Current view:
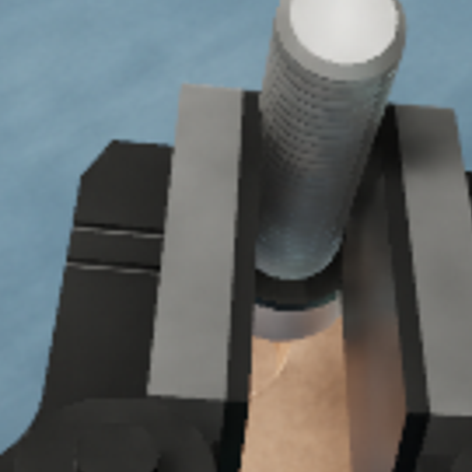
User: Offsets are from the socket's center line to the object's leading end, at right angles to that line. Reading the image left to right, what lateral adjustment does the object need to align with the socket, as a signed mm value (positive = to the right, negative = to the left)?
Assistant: -3.8 mm

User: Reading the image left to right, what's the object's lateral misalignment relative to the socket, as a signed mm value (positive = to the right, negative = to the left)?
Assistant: +3.8 mm

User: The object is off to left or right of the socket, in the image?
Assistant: Right

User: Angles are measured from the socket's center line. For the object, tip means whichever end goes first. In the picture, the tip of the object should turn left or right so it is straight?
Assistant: left
